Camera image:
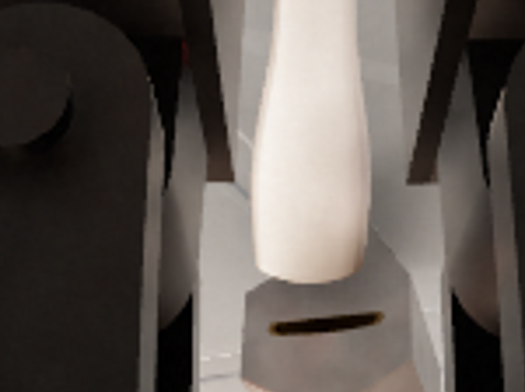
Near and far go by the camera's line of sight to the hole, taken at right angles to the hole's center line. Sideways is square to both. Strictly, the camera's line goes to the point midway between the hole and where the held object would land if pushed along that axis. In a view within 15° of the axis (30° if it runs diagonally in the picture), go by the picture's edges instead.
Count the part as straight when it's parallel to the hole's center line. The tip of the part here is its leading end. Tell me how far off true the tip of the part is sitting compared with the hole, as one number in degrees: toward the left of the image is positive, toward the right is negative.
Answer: 9.4°
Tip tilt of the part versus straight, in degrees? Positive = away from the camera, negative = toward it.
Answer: +13.5°
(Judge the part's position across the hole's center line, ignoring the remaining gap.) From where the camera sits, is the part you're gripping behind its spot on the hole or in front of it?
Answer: Behind
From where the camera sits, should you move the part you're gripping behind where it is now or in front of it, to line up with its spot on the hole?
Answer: In front
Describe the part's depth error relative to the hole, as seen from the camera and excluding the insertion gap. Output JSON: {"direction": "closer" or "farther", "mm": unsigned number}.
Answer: {"direction": "farther", "mm": 4.0}
